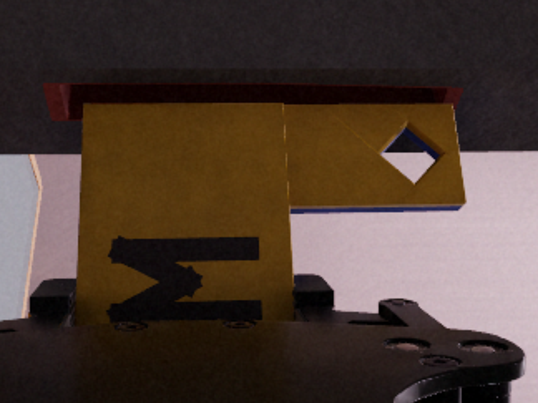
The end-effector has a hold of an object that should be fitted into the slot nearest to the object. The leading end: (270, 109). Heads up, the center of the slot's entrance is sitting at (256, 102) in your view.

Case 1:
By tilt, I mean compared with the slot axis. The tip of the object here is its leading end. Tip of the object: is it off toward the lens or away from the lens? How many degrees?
Toward the lens, 15°
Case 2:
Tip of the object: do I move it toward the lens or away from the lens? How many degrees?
Away from the lens, 15°
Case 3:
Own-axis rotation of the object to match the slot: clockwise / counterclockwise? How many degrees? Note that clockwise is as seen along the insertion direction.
1 degree counterclockwise
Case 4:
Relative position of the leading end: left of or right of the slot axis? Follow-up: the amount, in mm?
3.2 mm right
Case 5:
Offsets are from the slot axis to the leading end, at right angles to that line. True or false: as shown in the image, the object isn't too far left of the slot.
True
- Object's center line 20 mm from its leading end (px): (275, 193)
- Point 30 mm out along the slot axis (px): (262, 212)
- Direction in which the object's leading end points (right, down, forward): [-0.04, -0.93, 0.36]
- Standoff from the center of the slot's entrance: 2.8 mm
